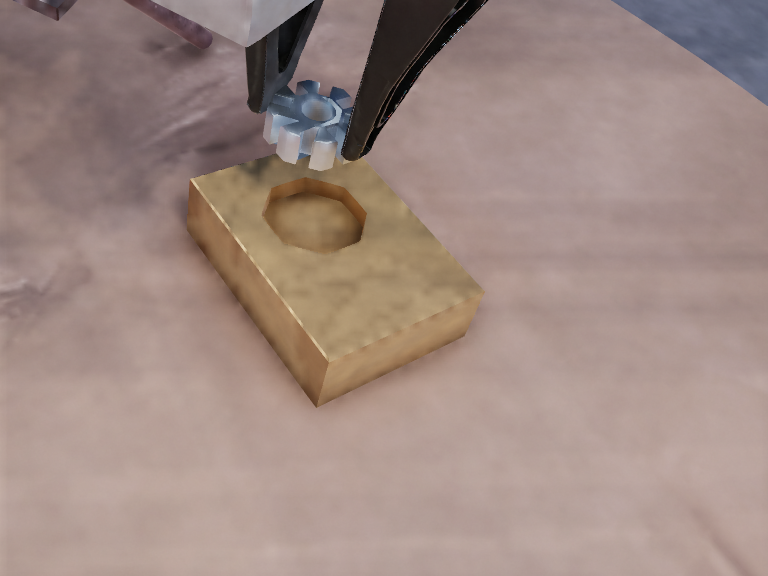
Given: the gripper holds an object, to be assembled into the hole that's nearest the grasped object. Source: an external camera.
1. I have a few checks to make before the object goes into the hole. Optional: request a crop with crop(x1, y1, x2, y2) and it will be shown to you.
crop(160, 60, 410, 310)
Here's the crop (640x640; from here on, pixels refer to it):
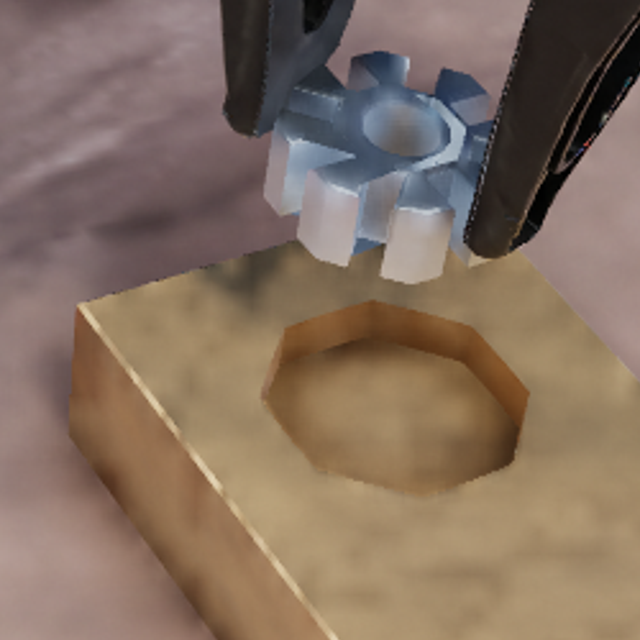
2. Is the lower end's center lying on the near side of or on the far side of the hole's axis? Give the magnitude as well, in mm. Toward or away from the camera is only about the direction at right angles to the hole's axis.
far side, 8.8 mm
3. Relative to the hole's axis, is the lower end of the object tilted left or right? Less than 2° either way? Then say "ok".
ok
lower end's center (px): (388, 201)
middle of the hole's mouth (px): (397, 394)
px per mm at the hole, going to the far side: 5.1
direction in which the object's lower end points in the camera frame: [-0.22, 0.64, 0.73]
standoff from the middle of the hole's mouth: 25.4 mm
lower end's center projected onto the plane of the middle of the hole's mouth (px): (361, 342)
